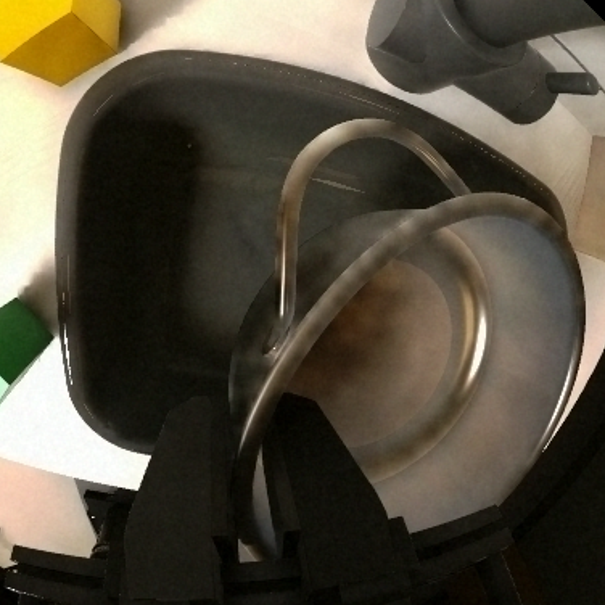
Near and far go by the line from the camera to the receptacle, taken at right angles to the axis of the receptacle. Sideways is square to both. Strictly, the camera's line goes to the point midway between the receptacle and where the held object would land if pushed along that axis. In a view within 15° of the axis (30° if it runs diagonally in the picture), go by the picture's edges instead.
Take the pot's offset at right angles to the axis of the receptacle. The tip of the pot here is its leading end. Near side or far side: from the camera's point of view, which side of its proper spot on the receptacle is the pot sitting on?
Far side
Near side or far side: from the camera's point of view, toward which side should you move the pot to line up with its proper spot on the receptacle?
Near side
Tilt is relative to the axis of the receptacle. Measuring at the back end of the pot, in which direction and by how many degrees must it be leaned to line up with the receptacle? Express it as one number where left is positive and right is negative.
+10°
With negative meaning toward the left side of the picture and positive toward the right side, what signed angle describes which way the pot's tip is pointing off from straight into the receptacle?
-10°
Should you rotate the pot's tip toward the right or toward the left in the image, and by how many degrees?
Toward the right, 10°
